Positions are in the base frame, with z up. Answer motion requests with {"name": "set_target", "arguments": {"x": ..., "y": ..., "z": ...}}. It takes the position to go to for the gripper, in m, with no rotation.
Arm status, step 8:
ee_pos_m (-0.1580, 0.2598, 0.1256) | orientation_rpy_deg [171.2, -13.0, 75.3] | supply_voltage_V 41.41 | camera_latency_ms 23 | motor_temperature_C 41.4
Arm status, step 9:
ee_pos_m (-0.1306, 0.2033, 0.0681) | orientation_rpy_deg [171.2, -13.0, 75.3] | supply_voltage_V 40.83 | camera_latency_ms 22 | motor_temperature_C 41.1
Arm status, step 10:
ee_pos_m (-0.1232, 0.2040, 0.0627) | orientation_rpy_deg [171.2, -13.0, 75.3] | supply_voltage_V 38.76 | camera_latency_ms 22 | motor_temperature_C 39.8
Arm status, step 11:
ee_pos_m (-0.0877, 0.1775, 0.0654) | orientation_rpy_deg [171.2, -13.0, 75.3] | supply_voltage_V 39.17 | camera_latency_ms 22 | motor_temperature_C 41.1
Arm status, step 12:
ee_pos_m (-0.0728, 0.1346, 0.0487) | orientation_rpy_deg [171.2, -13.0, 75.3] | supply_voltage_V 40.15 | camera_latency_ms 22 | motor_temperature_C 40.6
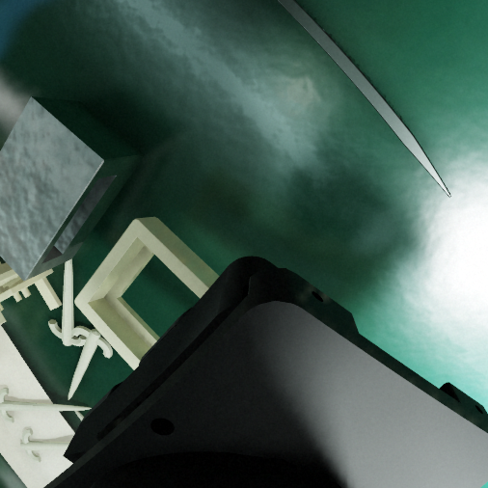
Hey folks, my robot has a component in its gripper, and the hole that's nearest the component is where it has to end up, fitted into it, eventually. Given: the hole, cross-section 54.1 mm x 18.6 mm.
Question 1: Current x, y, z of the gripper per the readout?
(-0.0728, 0.1346, 0.0487)

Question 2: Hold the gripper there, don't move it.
{"name": "set_target", "arguments": {"x": -0.0728, "y": 0.1346, "z": 0.0487}}

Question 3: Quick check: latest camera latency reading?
22 ms
